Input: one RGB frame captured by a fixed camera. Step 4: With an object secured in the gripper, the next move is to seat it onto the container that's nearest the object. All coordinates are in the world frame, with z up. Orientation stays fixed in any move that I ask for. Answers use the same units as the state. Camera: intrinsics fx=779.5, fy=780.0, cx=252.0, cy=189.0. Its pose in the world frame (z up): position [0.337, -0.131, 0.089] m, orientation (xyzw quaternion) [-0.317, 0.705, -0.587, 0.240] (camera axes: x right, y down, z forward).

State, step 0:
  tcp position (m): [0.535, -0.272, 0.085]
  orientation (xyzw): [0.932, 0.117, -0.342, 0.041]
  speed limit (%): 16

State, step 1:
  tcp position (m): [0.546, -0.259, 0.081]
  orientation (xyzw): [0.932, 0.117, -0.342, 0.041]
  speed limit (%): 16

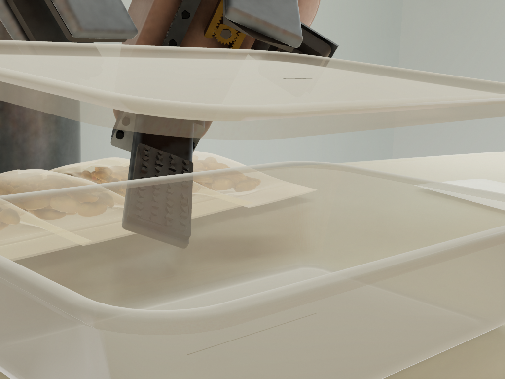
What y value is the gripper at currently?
-0.259 m
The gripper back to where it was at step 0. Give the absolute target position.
[0.535, -0.272, 0.085]
